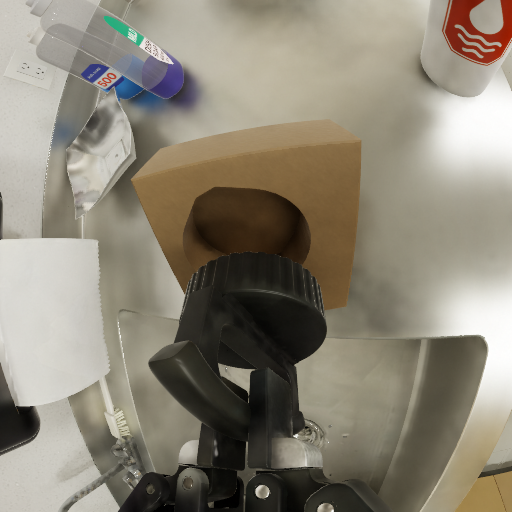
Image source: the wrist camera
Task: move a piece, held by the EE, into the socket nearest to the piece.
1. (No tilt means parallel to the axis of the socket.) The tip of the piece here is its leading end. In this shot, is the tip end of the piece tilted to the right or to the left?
It's tilted to the right.
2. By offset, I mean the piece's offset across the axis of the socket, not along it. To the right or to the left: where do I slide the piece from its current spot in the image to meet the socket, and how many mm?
To the left, 2.7 mm
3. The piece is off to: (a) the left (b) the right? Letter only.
b
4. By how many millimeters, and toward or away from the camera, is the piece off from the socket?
13.5 mm away from the camera.
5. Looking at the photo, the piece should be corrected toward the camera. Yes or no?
Yes
